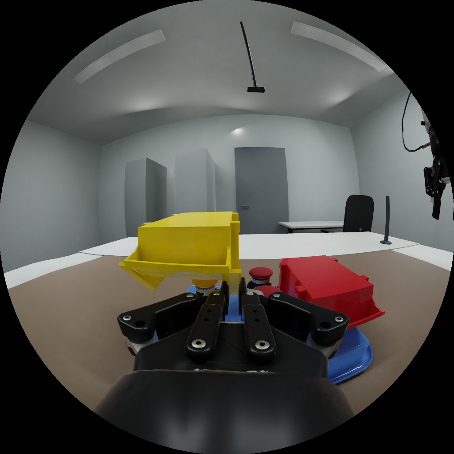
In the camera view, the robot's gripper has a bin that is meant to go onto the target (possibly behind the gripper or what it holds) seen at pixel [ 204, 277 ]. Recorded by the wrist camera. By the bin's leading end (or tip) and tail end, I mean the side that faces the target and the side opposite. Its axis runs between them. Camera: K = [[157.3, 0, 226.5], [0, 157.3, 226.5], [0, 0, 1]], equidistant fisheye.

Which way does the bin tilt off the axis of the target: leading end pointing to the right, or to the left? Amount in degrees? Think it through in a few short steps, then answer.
Leading end at [202, 267]
50 mm back along its center line: [199, 235]
If it were straight, that would be at [199, 234]
The difference has a component of 0.2 px to the left
At about 0.7 px/mm, that's 0.2 / 0.7 = 0.3 mm
Its tail end leans asin(0.3 / 50) = 0° that way
So: 0 degrees
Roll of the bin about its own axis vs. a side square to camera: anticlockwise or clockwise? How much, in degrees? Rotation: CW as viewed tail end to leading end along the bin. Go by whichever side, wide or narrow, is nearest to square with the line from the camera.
clockwise, 14 degrees
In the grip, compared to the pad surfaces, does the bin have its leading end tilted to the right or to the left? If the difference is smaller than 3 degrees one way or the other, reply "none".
none
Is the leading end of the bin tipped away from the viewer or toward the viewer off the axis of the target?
away
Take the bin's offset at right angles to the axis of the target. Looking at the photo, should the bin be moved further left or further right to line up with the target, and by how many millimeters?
Further right, 2.7 mm
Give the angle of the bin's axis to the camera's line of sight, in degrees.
65 degrees
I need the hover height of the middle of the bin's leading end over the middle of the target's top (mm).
14.9 mm
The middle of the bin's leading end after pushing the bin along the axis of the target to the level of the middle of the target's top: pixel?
[202, 276]
